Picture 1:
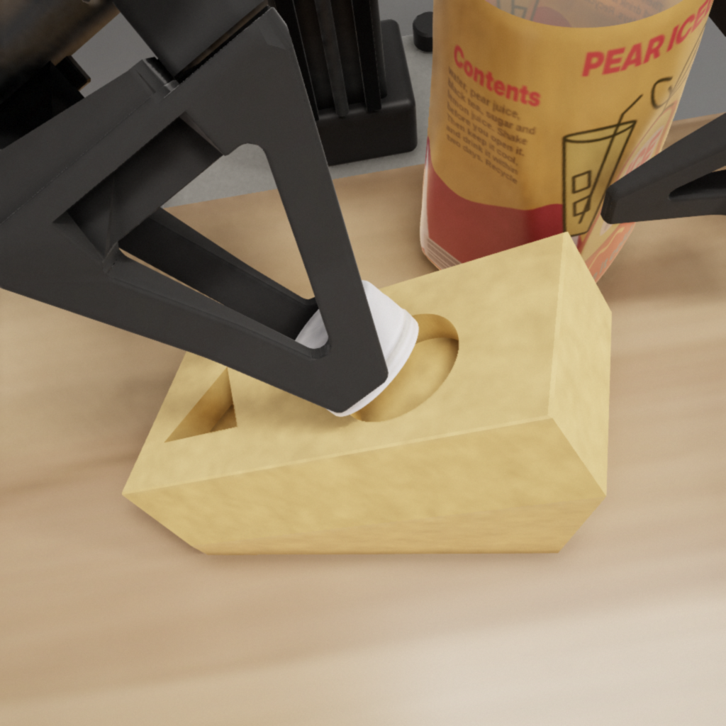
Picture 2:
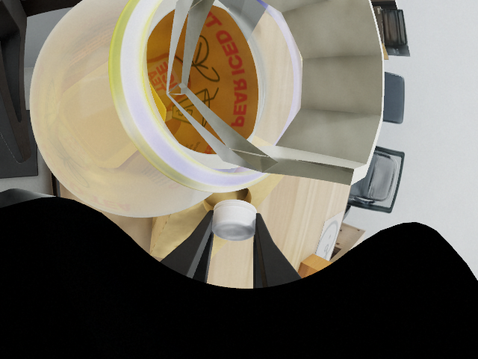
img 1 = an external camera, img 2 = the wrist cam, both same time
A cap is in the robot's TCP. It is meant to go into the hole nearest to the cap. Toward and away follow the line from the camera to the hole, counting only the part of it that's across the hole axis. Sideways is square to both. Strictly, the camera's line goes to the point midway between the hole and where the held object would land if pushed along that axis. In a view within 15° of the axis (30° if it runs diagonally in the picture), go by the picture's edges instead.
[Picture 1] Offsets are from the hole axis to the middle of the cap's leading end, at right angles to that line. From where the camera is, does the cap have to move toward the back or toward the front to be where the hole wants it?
back
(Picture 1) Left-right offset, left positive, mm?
4.6 mm
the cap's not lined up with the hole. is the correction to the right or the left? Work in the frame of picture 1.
to the right
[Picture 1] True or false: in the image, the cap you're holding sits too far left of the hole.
True
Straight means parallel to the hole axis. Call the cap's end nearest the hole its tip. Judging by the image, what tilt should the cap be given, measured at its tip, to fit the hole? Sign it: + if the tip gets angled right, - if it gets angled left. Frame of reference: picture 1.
-8°
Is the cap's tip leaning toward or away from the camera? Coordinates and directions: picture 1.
It's leaning toward the camera.
